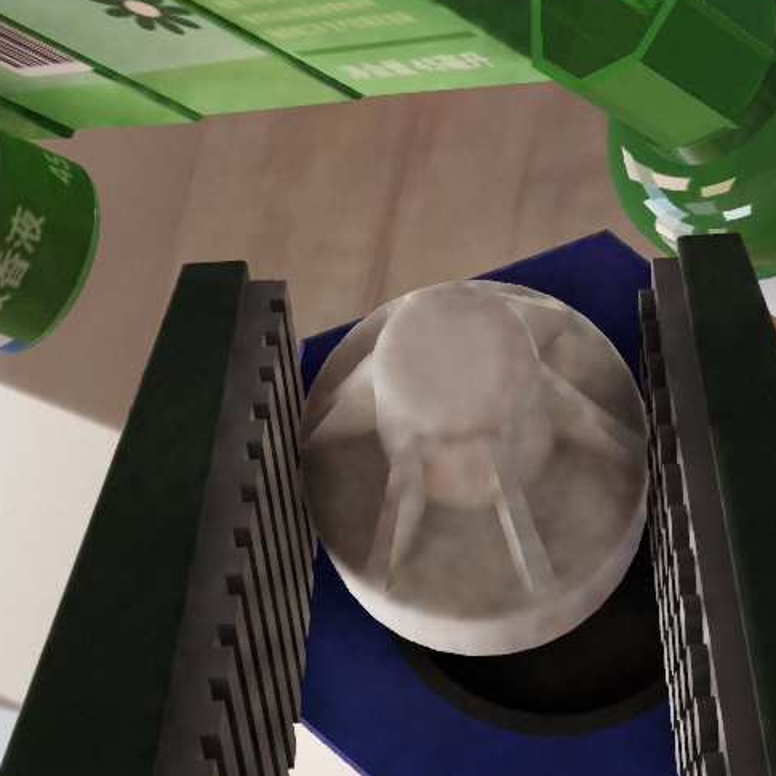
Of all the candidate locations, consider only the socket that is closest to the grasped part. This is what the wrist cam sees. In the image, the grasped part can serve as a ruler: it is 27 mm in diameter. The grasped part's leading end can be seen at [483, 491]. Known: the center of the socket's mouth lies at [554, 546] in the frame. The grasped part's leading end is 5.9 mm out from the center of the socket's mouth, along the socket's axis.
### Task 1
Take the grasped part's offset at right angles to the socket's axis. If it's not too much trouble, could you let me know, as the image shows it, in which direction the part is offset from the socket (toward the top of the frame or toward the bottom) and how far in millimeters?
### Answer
Toward the top of the frame, 3.8 mm
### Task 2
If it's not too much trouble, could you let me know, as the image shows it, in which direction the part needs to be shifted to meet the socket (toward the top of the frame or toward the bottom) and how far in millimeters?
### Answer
Toward the bottom of the frame, 3.8 mm
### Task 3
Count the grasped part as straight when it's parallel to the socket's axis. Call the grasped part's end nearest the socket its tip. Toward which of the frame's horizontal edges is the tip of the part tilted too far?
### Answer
Toward the bottom edge
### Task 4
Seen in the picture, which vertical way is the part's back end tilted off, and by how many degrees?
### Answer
Up, 3°
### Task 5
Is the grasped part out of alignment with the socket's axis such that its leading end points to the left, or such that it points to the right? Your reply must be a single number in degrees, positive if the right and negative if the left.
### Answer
0
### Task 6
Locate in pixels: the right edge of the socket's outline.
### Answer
[720, 545]
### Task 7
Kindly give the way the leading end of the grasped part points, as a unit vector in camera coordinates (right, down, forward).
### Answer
[0.02, 0.28, 0.96]
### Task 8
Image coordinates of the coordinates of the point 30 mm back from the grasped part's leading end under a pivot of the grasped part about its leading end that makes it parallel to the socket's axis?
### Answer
[464, 416]
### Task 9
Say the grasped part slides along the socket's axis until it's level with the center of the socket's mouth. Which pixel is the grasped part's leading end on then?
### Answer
[486, 502]
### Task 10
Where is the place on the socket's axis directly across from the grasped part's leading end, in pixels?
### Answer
[554, 536]
